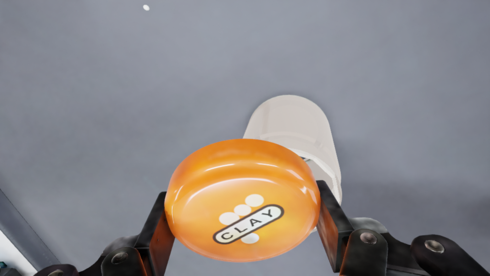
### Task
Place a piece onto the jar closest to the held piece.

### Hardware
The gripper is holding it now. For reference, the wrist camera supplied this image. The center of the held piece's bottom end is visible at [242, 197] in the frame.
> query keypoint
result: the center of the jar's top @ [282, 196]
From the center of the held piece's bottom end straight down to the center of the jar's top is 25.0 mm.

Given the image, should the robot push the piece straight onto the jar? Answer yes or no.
No. Tilt the piece's tail end 13 degrees left and 6 degrees towards the camera, pivoting on its leading end. Shift the piece 0.0212 m right and 0.0158 m away from the camera. Then slide it straight on.
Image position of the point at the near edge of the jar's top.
[292, 150]
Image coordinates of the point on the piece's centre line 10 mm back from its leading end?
[243, 213]
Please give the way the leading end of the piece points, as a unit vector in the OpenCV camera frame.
[-0.04, -0.57, 0.82]
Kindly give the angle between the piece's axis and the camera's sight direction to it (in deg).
48
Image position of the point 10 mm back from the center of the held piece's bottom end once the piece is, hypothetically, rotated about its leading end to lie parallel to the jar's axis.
[239, 211]
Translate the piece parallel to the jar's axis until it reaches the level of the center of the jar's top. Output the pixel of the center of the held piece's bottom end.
[250, 168]
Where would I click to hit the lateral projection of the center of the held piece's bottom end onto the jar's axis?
[280, 227]
